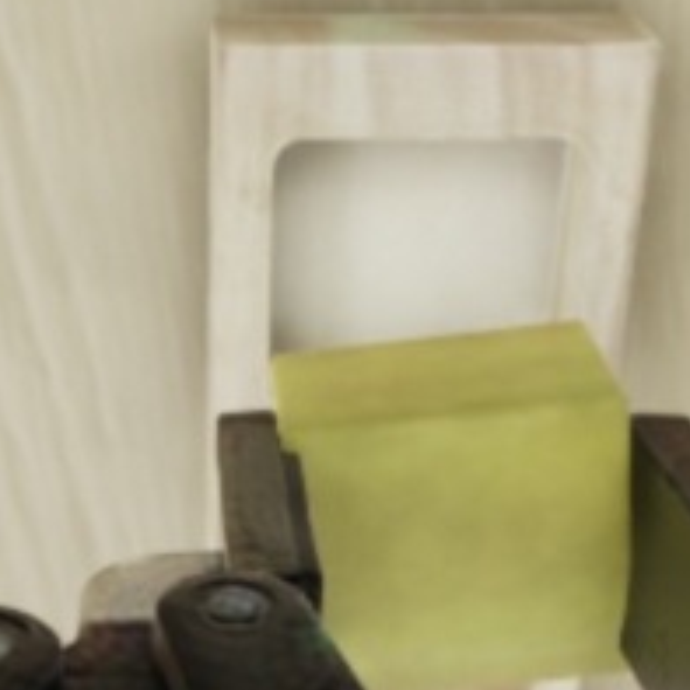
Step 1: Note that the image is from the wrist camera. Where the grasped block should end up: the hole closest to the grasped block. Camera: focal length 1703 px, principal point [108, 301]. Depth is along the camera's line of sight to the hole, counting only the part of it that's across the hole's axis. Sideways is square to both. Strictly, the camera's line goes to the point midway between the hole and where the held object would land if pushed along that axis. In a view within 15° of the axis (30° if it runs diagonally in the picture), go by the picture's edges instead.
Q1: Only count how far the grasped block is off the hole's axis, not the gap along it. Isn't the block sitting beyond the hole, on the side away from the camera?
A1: No
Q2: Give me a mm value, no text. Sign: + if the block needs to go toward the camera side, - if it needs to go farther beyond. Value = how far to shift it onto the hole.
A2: -4.0
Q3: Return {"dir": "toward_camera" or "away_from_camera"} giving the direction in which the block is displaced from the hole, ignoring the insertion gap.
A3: {"dir": "toward_camera"}
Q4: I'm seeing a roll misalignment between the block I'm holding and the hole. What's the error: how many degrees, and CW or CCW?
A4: 8° CCW
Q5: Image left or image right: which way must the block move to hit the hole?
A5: Image right
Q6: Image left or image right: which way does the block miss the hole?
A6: Image left
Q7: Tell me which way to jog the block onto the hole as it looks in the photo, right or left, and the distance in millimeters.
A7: Right, 6.3 millimeters
